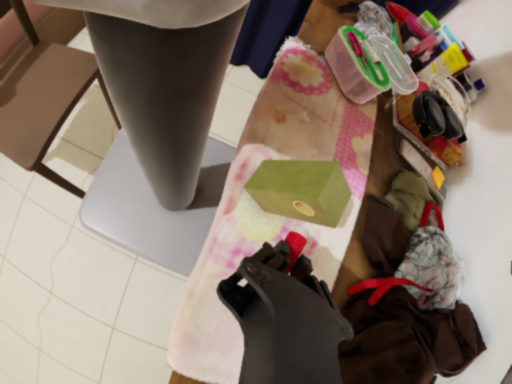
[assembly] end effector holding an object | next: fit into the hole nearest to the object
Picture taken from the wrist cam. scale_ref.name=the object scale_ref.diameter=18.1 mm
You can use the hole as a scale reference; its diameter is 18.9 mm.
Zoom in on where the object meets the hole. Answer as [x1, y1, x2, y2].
[260, 160, 360, 260]
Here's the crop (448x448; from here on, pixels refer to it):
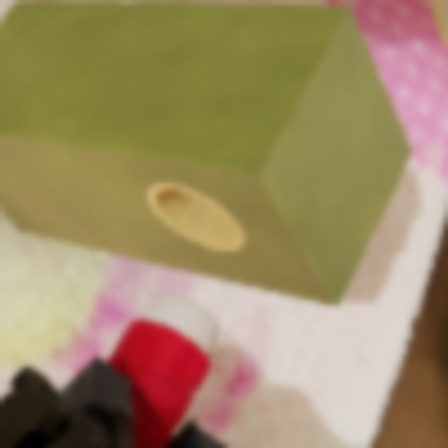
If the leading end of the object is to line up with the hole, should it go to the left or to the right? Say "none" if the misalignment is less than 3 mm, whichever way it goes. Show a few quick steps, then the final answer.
Leading end at (188, 313), hole at (195, 218)
Gap along the axis ≈ 20.4 mm
Pushed straight in, it lands at (236, 230)
Its miss has a component of 41.6 px to the right
Scale that way ≈ 4.86 px/mm
Offset = 41.6 / 4.86 = 8.6 mm
=> Left
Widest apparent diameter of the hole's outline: 90 px
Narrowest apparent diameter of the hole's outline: 37 px
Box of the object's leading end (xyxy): [156, 291, 221, 333]
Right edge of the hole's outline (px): (234, 240)
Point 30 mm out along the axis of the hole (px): (123, 337)
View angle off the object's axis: 70°
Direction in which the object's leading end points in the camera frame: [0.53, -0.76, 0.36]
